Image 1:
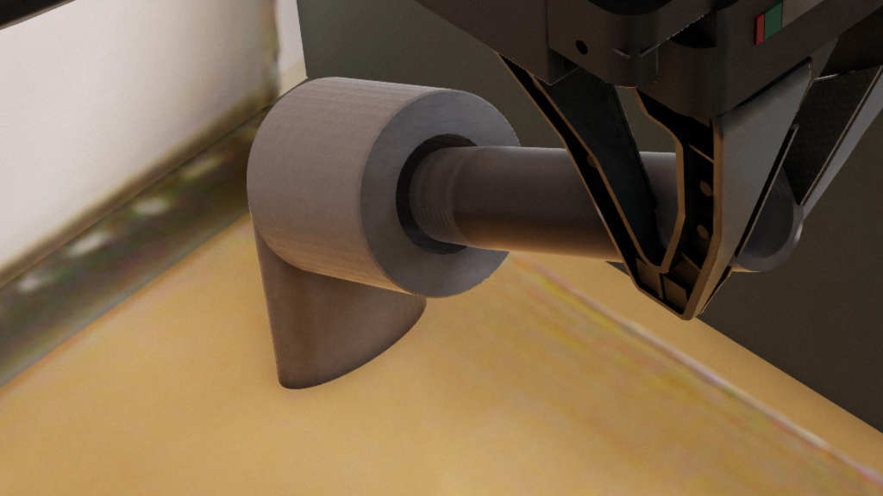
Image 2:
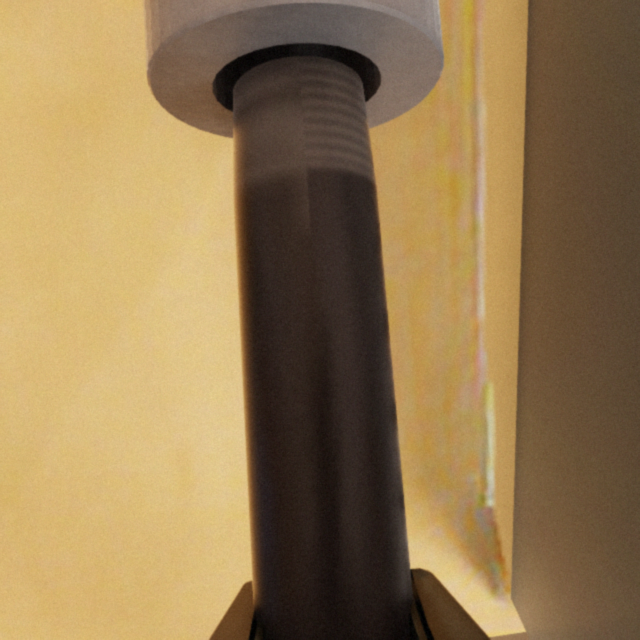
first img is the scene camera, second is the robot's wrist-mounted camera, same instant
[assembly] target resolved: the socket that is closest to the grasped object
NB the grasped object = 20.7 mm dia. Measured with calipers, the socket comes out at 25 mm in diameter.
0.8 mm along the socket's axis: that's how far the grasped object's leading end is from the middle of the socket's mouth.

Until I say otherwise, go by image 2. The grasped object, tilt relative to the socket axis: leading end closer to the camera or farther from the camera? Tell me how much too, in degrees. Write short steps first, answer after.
If it were straight, the grasped object would be seen about 65° from end-on
It's seen about 61° from end-on
Its rear end leans 65 - 61 = 4° closer to the camera, so its leading end points farther from the camera
Final answer: farther, 4 degrees

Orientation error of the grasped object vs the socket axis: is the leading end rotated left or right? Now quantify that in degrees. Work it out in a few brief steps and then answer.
Leading end at [298, 93]
50 mm back along its center line: [321, 433]
If it were straight, that would be at [322, 432]
The difference has a component of 0.6 px left
At about 7.18 px/mm, that's 0.6 / 7.18 = 0.1 mm
Its rear end leans asin(0.1 / 50) = 0° that way
Final answer: 0 degrees
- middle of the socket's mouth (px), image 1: [445, 194]
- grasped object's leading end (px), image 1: [448, 194]
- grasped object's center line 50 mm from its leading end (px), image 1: [596, 205]
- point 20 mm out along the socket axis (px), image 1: [504, 204]
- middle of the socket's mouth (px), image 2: [297, 88]
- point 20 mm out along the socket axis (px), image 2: [306, 219]
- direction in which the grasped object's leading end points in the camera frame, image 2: [-0.07, -0.99, 0.16]
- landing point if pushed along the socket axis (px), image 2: [297, 88]
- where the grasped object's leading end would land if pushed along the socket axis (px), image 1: [446, 194]
